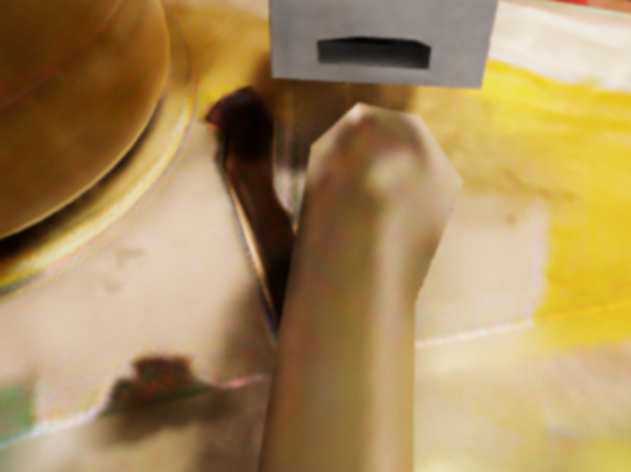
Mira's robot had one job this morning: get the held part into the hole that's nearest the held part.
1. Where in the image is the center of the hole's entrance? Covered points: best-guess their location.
[373, 52]
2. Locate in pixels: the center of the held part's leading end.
[384, 111]
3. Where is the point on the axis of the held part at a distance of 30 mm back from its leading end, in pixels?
[378, 378]
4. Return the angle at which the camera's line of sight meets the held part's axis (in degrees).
48°
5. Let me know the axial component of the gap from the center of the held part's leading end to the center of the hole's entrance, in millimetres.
22.5 mm
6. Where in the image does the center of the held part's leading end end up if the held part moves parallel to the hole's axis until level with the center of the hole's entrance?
[379, 47]
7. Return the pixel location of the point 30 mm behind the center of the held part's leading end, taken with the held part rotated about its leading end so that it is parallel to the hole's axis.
[400, 316]
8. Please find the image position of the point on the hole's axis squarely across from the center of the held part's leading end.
[377, 117]
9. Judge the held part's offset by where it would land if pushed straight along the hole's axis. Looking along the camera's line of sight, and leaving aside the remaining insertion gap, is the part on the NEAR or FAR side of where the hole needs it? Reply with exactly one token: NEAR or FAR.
NEAR
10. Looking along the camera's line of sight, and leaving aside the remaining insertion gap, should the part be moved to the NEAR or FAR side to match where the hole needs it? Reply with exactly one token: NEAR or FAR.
FAR
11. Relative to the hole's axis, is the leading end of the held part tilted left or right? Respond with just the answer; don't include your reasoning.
right
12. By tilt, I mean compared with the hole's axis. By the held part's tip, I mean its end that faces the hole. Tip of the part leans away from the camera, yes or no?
No
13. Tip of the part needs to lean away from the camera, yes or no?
Yes
